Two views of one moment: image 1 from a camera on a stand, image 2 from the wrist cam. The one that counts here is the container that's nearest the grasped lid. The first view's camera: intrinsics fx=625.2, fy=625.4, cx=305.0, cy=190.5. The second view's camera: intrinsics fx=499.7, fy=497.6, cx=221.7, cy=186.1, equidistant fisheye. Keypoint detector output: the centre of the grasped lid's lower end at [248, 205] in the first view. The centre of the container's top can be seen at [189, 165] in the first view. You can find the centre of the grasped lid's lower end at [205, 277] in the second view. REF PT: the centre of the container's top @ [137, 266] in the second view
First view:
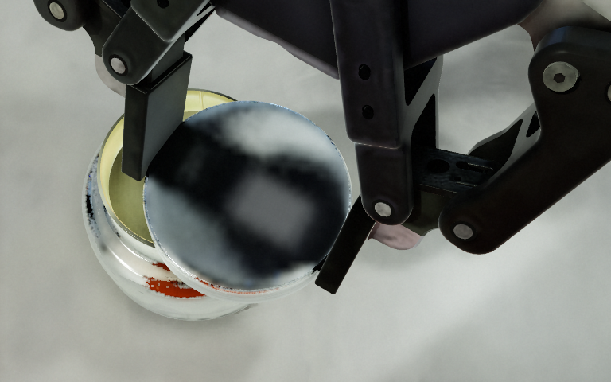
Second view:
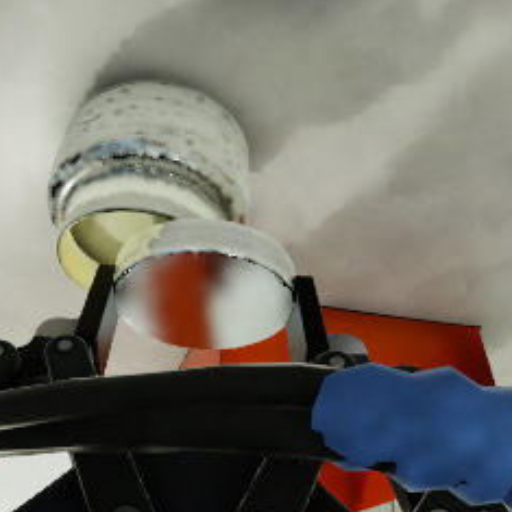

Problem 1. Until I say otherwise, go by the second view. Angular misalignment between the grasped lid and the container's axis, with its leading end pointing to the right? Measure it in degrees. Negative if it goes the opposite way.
0.6

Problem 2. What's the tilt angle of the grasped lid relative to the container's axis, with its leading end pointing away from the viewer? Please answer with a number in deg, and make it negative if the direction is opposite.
0.4

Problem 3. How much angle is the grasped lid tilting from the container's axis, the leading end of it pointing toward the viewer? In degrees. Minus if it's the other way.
-0.4

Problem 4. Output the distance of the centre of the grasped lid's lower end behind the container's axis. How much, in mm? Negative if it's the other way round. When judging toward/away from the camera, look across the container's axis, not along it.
0.5

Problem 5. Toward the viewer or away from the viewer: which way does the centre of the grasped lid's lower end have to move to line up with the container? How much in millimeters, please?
toward, 0.5 mm

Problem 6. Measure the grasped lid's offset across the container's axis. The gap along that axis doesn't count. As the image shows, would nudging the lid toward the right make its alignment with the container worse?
Yes

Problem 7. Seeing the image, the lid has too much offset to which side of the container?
The right
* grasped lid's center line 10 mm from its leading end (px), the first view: [249, 193]
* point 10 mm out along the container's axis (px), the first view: [187, 152]
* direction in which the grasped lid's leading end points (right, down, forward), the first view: [-0.10, 0.38, 0.92]
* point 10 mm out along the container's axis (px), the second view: [133, 289]
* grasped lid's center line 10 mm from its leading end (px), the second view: [203, 301]
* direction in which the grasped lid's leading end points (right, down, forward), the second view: [0.03, -0.69, 0.72]
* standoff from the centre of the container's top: 1.4 mm
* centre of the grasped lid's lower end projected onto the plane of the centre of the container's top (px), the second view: [205, 274]
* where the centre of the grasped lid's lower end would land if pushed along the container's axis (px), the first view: [248, 207]

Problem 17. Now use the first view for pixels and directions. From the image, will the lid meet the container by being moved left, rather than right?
Yes

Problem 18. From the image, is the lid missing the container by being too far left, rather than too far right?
No
